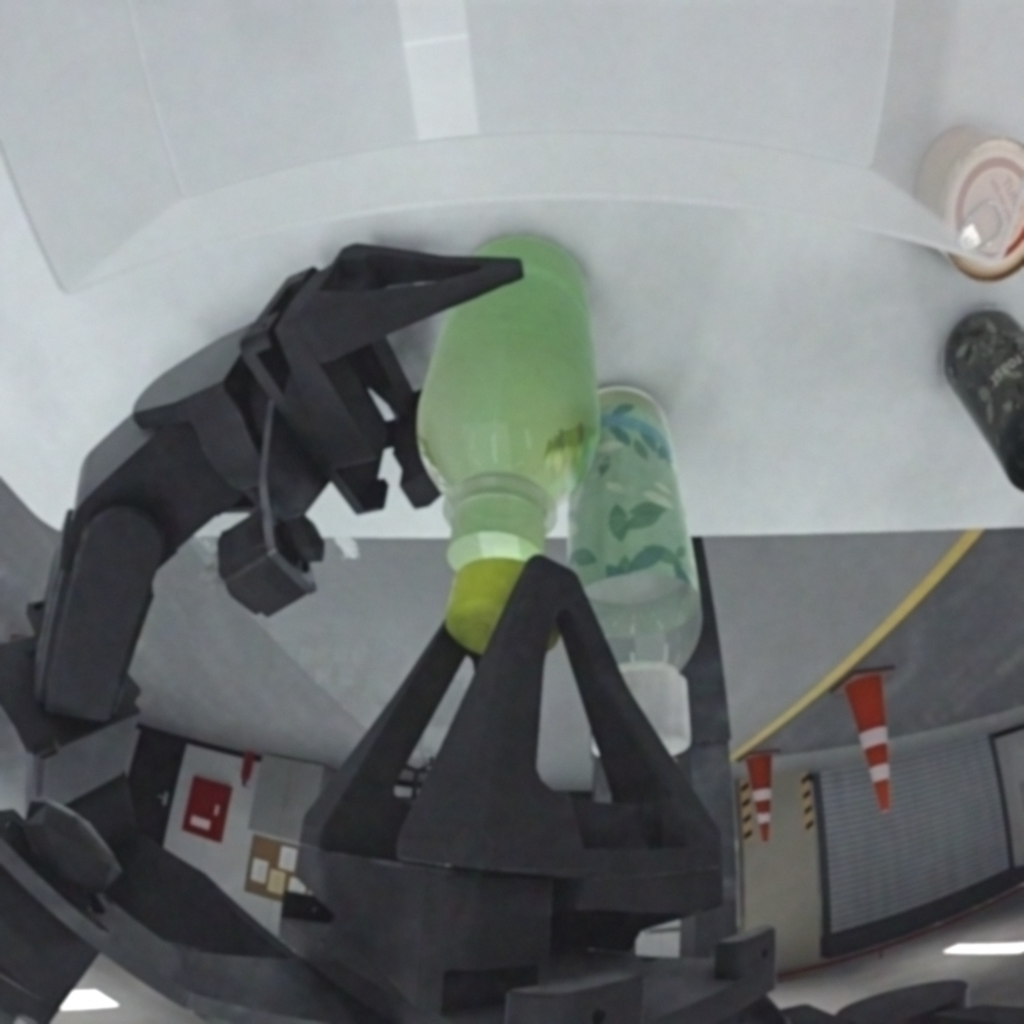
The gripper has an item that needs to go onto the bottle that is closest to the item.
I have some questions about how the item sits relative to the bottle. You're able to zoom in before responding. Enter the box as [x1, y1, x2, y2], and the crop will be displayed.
[400, 420, 650, 670]
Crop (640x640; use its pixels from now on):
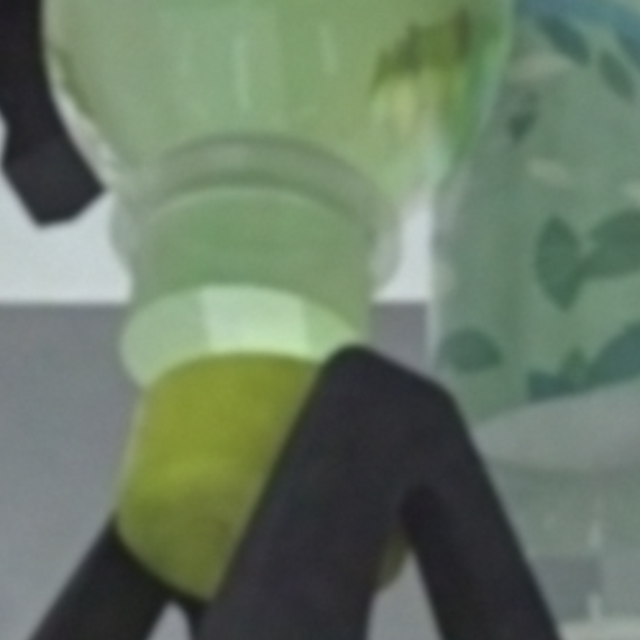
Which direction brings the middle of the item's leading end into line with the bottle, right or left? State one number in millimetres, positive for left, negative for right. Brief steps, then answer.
Leading end at [279, 438], bottle at [243, 360]
Gap along the axis ≈ 5.8 mm
Pushed straight on, it lands at [282, 391]
Its miss has a component of 41.6 px right
Scale that way ≈ 9.49 px/mm
Offset = 41.6 / 9.49 = 4.4 mm
So: +4.4
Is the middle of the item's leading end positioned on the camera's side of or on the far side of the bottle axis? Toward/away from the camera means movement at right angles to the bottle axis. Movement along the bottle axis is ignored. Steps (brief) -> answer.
Leading end at [279, 438], bottle at [243, 360]
Gap along the axis ≈ 5.8 mm
Pushed straight on, it lands at [282, 391]
Its miss has a component of 28.0 px away from the camera
Scale that way ≈ 5.12 px/mm
Offset = 28.0 / 5.12 = 5.5 mm
So: far side
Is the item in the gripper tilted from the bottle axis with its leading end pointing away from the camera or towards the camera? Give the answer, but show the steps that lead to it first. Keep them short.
Leading end at [279, 438]
10 mm back along its center line: [264, 520]
If it were straight, that would be at [272, 523]
The difference has a component of 2.0 px towards the camera
At about 4.4 px/mm, that's 2.0 / 4.4 = 0.5 mm
Its back end leans asin(0.5 / 10) = 3° that way, so its leading end points away from the camera
So: away
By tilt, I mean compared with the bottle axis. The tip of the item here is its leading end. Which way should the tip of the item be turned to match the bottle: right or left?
Left
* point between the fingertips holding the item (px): [289, 426]
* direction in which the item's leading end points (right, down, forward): [0.14, -0.74, 0.66]
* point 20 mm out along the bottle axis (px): [227, 533]
